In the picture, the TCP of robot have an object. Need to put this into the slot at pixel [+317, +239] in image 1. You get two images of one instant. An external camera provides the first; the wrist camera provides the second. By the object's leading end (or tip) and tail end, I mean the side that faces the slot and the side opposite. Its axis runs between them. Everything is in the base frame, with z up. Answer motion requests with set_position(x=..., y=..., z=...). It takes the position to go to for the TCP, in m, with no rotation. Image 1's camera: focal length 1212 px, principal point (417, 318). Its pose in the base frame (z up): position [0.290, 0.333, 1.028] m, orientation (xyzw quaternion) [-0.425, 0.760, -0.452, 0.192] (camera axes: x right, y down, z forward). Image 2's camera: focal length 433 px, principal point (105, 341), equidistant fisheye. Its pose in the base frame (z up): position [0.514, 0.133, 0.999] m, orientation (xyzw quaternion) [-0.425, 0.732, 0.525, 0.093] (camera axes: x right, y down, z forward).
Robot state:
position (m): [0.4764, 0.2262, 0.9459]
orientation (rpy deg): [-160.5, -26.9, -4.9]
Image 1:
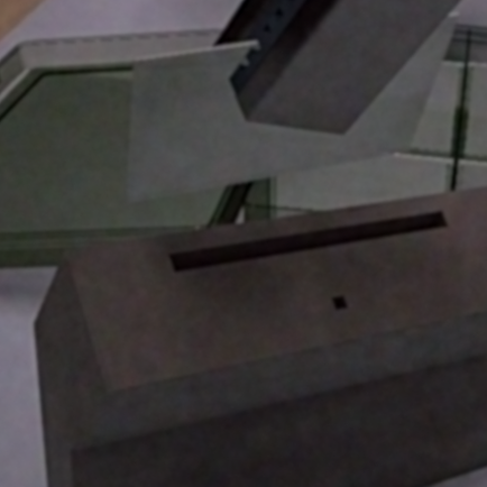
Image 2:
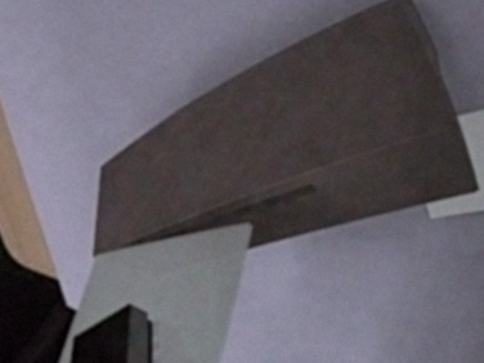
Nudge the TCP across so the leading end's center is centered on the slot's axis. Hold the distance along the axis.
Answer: set_position(x=0.4661, y=0.2185, z=0.9378)
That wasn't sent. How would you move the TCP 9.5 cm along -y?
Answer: set_position(x=0.4764, y=0.1312, z=0.9459)
